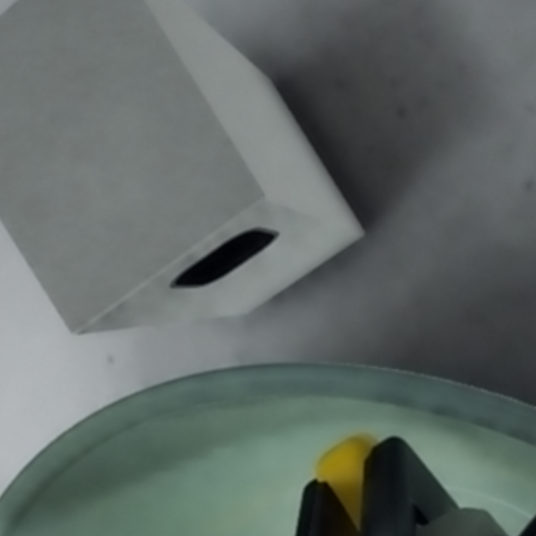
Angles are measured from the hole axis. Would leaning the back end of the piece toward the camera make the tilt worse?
Yes

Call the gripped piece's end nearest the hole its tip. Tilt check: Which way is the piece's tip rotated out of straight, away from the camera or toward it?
The tip is rotated 7° away from the camera.

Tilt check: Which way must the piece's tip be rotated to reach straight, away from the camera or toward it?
The tip must be rotated 7° toward the camera.

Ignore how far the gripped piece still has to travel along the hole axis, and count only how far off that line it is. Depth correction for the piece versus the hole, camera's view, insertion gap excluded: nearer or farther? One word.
nearer

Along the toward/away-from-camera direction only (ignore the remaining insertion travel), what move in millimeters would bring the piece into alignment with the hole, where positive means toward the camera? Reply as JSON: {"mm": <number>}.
{"mm": 2.3}

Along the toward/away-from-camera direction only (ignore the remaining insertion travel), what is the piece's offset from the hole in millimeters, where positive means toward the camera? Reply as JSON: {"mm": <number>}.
{"mm": -2.3}
